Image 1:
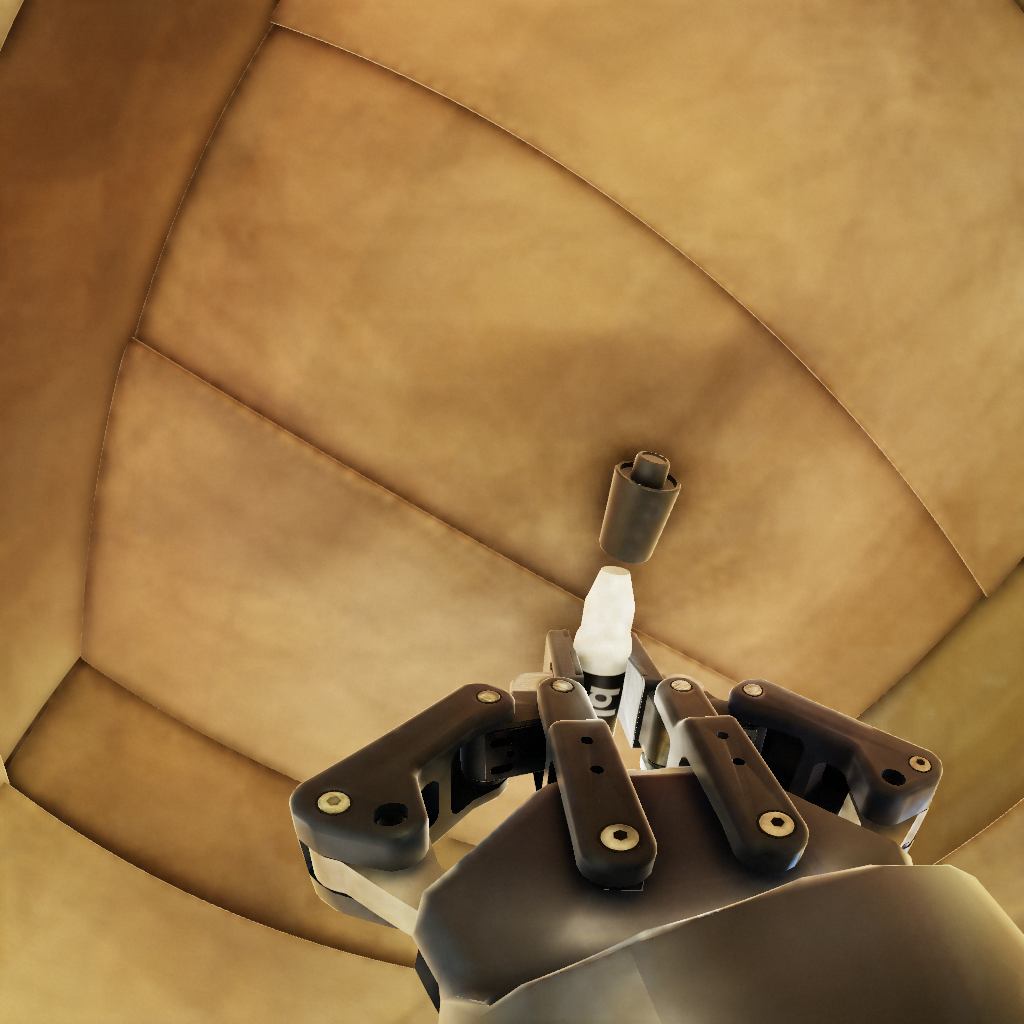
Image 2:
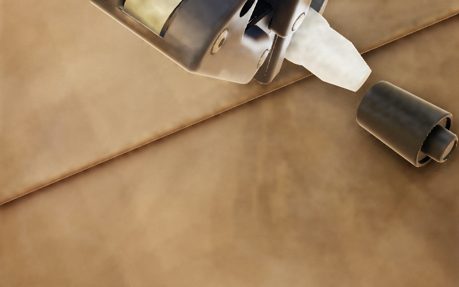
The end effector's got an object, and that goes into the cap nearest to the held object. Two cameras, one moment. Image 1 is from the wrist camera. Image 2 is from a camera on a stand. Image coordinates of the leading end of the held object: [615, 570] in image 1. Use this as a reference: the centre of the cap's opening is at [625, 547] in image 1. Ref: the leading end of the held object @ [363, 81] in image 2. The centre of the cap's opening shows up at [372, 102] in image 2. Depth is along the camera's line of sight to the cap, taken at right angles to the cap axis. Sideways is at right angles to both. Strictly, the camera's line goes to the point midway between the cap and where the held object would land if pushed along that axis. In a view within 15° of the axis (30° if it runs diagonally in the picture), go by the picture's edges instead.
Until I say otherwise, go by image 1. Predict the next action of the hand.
Swing the object's back end 10° to the left and 15° away from the viewer, pivoting on its leading end. Shift the object 5.0 mm away from the viewer. Then push it straight in.
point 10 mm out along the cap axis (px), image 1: [615, 576]
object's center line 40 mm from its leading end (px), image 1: [593, 694]
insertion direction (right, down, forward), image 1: [0.18, -0.86, -0.48]
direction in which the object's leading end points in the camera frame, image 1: [0.10, -0.97, -0.20]
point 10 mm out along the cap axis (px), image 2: [346, 87]
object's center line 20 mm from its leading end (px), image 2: [311, 42]
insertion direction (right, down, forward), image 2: [0.70, 0.51, -0.49]
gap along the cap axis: 5.1 mm
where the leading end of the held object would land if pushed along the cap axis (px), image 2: [376, 89]
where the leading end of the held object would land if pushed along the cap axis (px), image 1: [620, 555]
